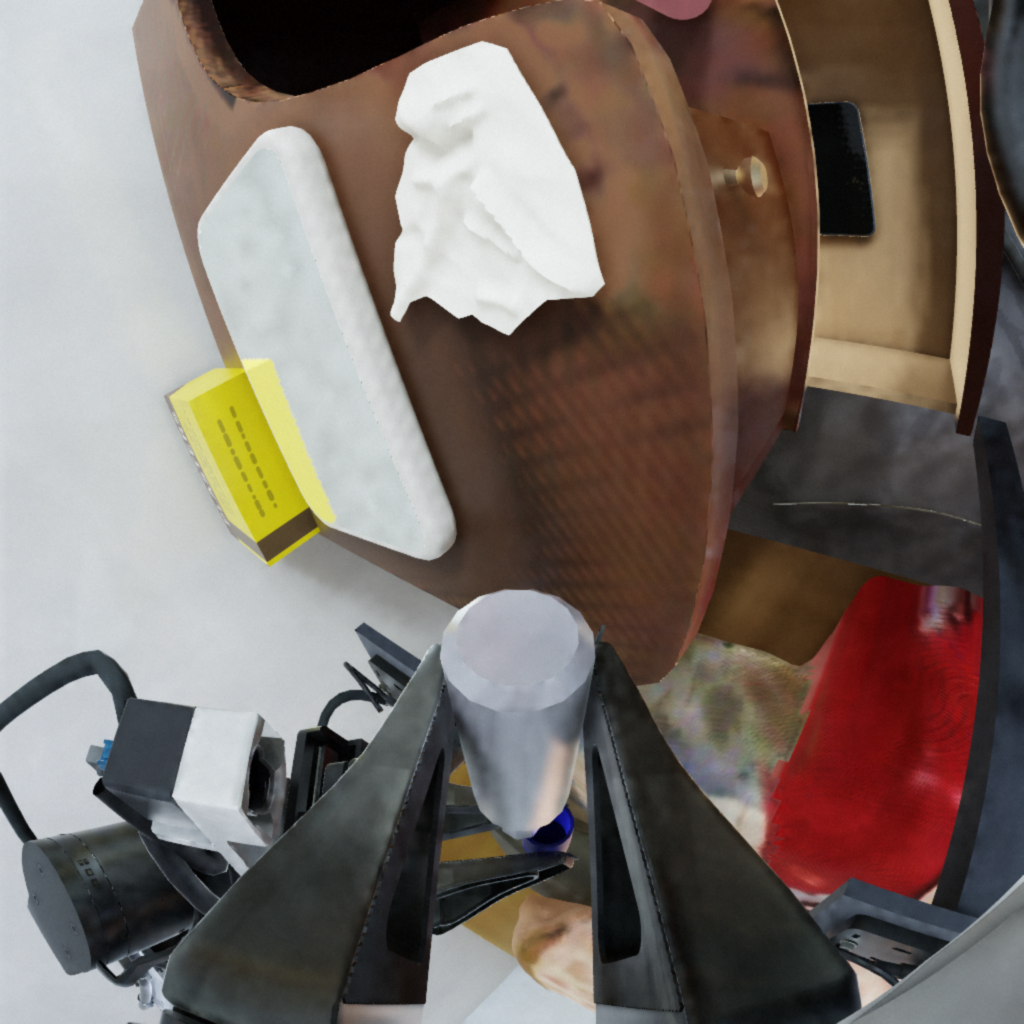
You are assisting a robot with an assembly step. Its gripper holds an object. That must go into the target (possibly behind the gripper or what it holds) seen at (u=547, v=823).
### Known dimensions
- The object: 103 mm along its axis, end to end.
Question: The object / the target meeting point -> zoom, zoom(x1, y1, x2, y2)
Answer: zoom(420, 720, 610, 910)
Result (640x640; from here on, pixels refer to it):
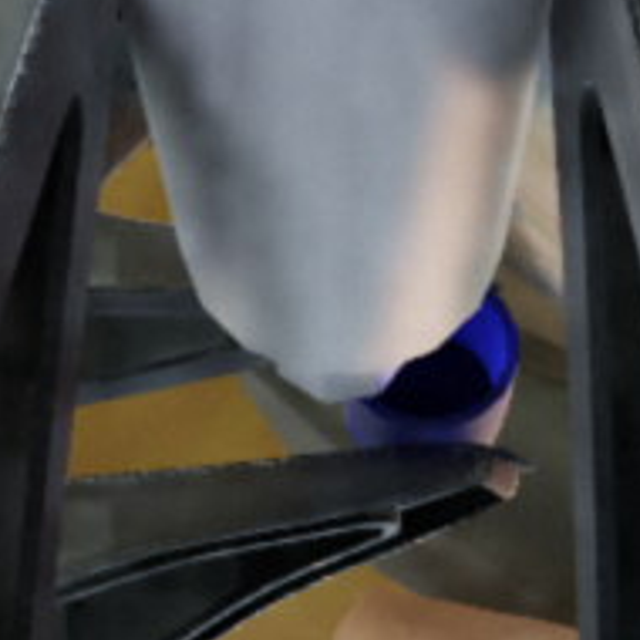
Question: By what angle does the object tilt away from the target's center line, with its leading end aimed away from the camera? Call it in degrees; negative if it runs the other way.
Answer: 0
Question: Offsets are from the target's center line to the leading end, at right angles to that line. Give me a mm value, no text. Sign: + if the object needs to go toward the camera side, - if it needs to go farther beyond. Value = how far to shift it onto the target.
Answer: -0.9
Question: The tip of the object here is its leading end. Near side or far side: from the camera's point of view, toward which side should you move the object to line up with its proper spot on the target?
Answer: Far side
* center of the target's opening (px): [429, 348]
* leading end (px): [339, 338]
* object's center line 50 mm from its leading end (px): [333, 144]
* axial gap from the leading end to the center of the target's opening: 5.4 mm
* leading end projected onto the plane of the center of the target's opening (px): [340, 354]
